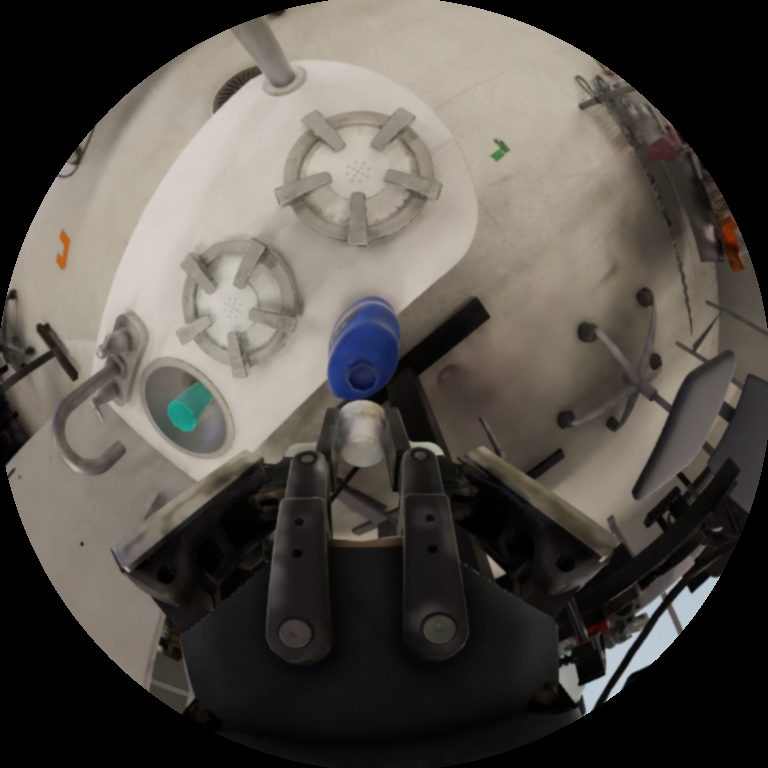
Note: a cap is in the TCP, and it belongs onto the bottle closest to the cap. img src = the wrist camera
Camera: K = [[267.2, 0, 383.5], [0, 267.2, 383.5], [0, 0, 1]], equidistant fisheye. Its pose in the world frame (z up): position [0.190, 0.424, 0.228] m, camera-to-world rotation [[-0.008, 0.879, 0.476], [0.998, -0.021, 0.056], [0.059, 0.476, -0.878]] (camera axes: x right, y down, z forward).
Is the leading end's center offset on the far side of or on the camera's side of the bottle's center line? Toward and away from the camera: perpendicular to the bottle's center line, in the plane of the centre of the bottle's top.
Far side
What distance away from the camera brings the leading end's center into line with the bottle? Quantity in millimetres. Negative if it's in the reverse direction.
-5.7
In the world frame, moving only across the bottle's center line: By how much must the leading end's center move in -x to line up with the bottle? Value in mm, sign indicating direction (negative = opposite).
5.7
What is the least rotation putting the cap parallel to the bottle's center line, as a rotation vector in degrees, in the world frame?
[1, -7, 0]
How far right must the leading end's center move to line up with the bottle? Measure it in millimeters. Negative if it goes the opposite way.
-0.2
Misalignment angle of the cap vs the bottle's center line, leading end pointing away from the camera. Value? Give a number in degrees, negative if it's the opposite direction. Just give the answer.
-7
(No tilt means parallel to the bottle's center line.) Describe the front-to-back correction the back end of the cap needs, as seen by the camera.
Leaning toward the camera
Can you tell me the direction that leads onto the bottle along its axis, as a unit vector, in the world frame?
[0.00, 0.00, -1.00]
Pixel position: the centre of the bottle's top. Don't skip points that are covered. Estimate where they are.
(362, 379)
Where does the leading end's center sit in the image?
(362, 418)
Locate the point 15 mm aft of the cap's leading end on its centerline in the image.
(362, 440)
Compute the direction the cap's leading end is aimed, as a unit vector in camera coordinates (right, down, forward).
[-0.07, -0.58, 0.81]
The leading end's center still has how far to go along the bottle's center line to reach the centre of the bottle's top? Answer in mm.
32.1 mm
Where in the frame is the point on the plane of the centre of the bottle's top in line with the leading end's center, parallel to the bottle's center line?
(362, 387)
